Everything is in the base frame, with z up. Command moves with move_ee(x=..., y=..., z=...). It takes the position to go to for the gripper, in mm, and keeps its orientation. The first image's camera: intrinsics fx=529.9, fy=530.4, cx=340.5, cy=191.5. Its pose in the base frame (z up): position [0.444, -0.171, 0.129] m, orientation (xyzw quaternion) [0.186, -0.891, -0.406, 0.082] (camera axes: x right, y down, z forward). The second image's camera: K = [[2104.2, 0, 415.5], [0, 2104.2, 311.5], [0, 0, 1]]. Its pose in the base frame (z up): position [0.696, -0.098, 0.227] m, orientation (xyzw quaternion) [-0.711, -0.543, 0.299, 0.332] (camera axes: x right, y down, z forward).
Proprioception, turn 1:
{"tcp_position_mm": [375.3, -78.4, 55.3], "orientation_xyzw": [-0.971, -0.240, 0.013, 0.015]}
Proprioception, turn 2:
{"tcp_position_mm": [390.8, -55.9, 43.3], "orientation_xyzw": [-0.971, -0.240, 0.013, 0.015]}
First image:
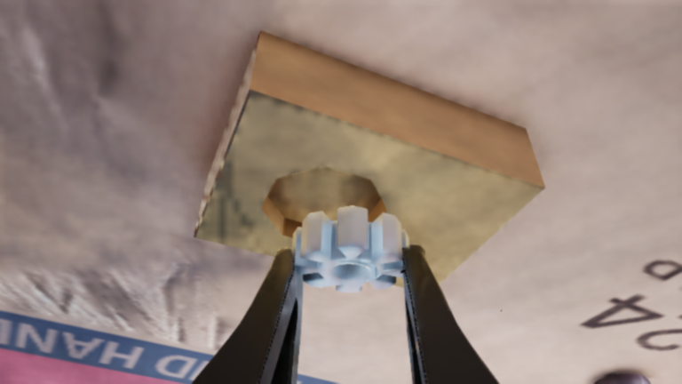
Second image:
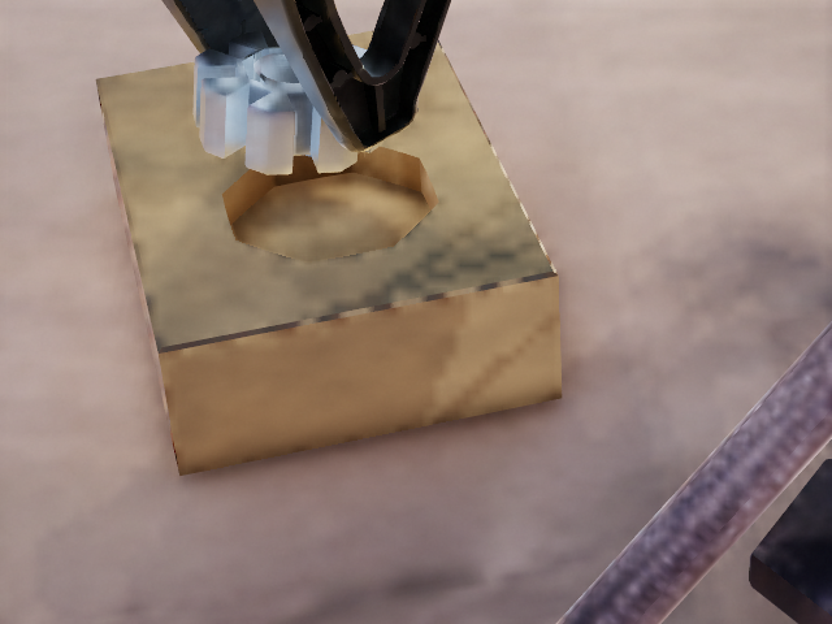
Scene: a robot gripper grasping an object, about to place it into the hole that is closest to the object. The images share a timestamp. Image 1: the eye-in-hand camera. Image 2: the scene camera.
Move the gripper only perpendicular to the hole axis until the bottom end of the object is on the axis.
move_ee(x=397.3, y=-50.9, z=43.3)

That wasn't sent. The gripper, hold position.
move_ee(x=390.8, y=-55.9, z=43.3)

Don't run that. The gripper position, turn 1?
[375.3, -78.4, 55.3]
